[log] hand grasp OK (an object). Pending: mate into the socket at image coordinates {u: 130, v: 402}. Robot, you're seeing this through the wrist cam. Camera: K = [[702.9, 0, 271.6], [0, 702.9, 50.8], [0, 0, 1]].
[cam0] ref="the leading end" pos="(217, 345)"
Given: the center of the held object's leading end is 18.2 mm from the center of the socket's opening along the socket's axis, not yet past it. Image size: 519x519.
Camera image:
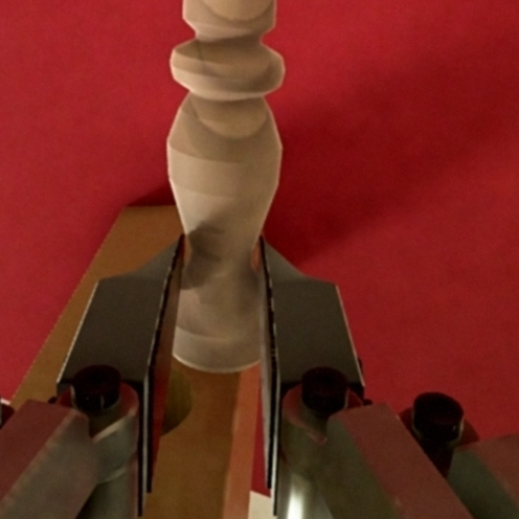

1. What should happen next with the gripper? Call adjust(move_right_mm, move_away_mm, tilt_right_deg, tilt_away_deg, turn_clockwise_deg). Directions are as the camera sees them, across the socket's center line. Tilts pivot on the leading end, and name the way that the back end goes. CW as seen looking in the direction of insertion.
adjust(-19.7, 11.3, -8, 1, 0)
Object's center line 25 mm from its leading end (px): (226, 234)
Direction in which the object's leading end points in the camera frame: [-0.09, 0.98, 0.19]
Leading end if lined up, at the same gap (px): (122, 329)
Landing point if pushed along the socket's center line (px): (223, 421)
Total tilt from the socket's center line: 8°
